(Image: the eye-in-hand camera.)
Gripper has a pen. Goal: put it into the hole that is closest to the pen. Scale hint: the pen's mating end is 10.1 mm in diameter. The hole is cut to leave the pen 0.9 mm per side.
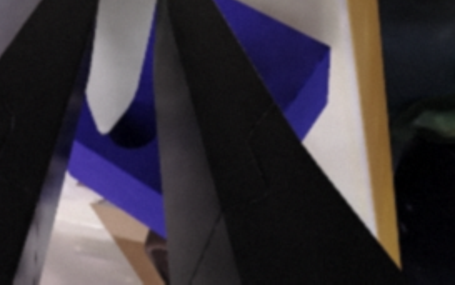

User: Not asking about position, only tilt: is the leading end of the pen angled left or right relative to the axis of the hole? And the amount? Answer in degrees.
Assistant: Left, 13°

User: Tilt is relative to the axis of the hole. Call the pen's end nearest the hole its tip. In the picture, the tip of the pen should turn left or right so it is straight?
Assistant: right

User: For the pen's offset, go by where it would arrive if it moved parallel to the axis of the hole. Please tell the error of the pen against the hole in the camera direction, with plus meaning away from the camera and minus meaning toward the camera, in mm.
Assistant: -4.8 mm

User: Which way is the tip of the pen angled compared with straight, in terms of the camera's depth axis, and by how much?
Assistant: Away from the camera, 5°

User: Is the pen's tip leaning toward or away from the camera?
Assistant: It's leaning away from the camera.

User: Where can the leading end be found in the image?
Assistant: (103, 134)

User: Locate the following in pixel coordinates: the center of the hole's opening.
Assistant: (133, 124)

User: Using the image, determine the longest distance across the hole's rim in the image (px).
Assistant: 54 px

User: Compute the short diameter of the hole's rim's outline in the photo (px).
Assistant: 47 px

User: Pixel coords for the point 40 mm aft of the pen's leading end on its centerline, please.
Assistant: (119, 31)

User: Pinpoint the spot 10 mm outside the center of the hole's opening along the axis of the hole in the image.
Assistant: (127, 101)

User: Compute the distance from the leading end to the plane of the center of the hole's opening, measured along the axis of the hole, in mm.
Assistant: 8.3 mm

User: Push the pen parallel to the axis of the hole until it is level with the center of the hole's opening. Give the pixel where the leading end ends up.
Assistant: (109, 152)

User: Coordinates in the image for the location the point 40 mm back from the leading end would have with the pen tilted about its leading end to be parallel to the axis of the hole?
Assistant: (66, 26)

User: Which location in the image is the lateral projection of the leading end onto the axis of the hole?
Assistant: (128, 105)
